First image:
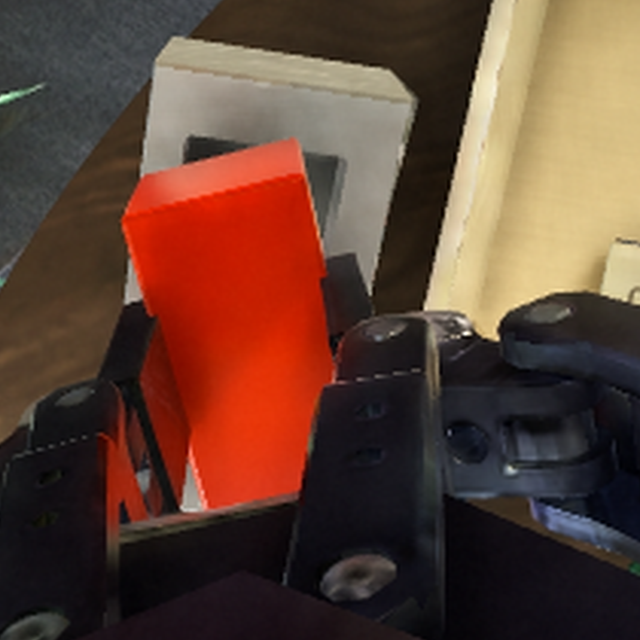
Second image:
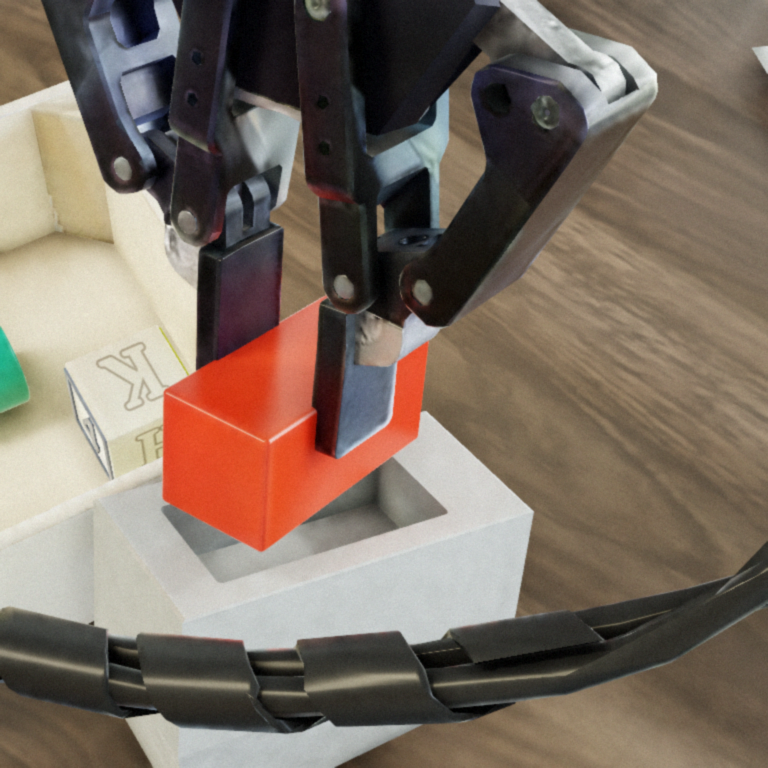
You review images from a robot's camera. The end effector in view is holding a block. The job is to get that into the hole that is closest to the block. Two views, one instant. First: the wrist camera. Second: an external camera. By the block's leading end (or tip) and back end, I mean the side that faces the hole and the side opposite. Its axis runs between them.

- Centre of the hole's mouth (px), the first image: (241, 299)
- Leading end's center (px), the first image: (256, 309)
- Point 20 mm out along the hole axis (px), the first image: (238, 336)
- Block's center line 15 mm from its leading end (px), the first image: (254, 339)
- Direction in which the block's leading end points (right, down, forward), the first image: [0.08, -0.36, 0.93]
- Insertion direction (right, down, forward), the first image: [0.07, -0.37, 0.93]
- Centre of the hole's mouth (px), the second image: (305, 510)
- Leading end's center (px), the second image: (294, 469)
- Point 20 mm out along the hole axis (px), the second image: (311, 440)
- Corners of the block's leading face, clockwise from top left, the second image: (159, 501), (323, 393), (419, 439), (261, 557)
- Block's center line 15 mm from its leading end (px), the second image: (298, 415)
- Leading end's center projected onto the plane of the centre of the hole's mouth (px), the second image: (292, 506)
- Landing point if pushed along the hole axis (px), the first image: (256, 290)
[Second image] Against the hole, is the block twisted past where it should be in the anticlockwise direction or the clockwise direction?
anticlockwise
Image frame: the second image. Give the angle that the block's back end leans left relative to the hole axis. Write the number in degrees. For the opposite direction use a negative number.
0
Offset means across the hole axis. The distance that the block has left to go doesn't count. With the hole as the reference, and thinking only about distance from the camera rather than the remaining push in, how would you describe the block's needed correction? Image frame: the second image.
Closer to the camera
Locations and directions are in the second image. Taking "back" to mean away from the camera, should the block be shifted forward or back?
forward
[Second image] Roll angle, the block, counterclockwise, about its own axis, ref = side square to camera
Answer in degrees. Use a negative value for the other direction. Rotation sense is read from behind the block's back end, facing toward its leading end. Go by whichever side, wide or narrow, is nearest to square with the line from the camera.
-36
